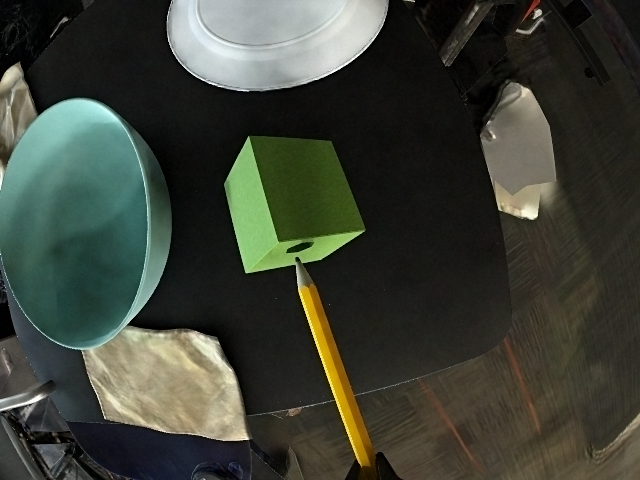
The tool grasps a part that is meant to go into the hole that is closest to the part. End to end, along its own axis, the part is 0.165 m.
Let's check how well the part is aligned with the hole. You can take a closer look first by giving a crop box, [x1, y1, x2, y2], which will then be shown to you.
[250, 230, 350, 330]
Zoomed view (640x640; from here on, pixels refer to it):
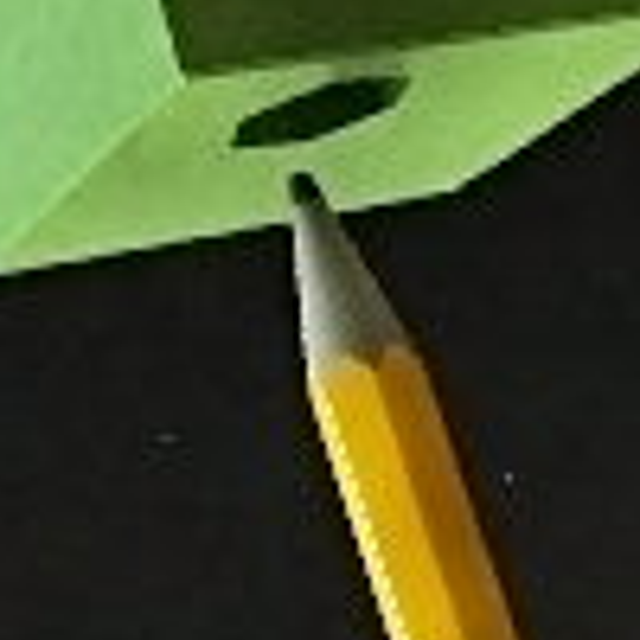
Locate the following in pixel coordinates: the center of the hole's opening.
[320, 113]
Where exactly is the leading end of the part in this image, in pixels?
[298, 173]
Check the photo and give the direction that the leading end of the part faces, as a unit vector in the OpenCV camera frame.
[-0.32, -0.89, 0.34]
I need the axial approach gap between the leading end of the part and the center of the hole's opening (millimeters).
4 mm
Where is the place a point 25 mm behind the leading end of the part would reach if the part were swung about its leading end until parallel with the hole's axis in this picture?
[410, 526]
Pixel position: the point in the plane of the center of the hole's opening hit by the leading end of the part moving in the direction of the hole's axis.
[280, 116]
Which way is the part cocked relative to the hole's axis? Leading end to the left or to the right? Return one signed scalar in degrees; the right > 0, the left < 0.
-1
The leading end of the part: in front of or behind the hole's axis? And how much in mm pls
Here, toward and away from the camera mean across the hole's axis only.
in front, 2 mm
